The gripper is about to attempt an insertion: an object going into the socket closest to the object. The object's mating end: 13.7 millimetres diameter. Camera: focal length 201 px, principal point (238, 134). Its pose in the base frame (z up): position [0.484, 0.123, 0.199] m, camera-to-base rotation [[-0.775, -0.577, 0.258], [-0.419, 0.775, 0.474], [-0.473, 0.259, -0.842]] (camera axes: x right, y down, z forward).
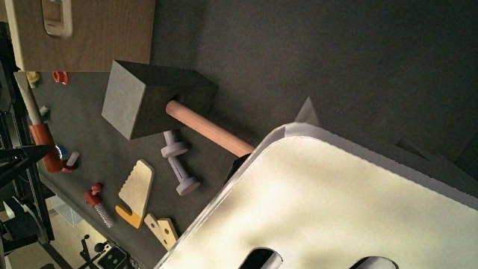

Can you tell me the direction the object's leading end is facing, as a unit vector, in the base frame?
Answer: [0.99, 0.06, 0.12]

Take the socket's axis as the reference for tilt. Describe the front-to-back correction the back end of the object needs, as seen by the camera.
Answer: Leaning toward the camera

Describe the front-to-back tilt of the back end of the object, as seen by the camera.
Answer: Leaning away from the camera

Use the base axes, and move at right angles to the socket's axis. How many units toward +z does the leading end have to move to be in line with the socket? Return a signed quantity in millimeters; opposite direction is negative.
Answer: -8.7

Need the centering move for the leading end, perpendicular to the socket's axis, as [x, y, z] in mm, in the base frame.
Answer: [0.0, -0.9, -8.7]

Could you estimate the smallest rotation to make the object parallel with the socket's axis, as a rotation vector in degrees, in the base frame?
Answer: [0, 7, -4]

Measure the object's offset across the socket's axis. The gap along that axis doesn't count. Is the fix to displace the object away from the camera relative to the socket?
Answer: Yes

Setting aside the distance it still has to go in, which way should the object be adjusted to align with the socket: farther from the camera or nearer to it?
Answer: Farther

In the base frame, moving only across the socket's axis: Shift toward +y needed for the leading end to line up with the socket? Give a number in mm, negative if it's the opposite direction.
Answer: -0.9

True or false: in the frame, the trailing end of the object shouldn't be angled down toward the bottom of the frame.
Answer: False

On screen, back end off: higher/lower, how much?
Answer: Higher, 7°
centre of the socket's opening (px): (175, 102)
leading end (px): (170, 106)
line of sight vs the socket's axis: 56°
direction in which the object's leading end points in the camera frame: [-0.85, -0.49, 0.18]
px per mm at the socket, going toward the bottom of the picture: 1.1
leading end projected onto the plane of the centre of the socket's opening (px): (168, 104)
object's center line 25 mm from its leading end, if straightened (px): (190, 122)
